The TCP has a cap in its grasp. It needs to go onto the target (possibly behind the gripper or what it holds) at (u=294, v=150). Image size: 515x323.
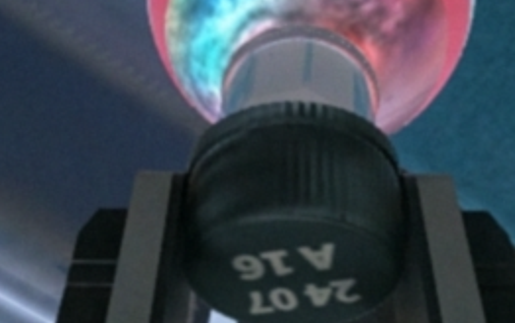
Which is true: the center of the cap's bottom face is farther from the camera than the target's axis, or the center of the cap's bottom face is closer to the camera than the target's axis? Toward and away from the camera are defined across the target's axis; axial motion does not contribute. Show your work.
Leading end at (293, 171), target at (294, 150)
Gap along the axis ≈ 10.5 mm
Pushed straight on, it lands at (297, 132)
Its miss has a component of 18.0 px closer to the camera
Scale that way ≈ 5.37 px/mm
Offset = 18.0 / 5.37 = 3.4 mm
=> closer

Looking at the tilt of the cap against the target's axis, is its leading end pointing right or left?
left

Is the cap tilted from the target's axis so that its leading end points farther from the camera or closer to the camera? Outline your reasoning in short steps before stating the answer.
If it were straight, the cap would be seen about 35° from end-on
It's seen about 52° from end-on
Its rear end leans 52 - 35 = 17° farther from the camera, so its leading end points closer to the camera
=> closer
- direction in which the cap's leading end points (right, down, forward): [0.00, -0.78, 0.63]
